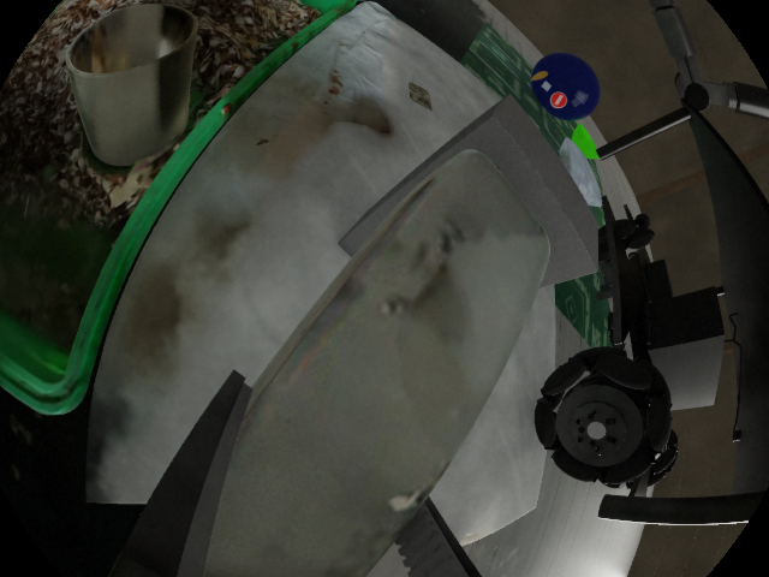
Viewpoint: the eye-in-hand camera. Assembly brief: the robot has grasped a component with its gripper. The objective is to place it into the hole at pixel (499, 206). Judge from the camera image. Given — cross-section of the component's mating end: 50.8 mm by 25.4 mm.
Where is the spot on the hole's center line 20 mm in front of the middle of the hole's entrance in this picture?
(489, 228)
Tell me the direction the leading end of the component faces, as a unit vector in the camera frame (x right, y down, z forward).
[0.55, -0.76, 0.36]
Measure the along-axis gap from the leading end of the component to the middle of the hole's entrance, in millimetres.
36 mm
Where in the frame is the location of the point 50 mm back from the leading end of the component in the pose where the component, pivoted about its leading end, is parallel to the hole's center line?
(445, 308)
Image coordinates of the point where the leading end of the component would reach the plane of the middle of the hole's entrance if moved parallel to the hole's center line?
(512, 164)
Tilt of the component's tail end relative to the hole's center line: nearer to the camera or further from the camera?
Further
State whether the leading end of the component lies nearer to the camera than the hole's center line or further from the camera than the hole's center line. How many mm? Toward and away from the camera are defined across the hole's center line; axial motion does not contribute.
Nearer, 25 mm
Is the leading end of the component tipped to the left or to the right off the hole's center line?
Right
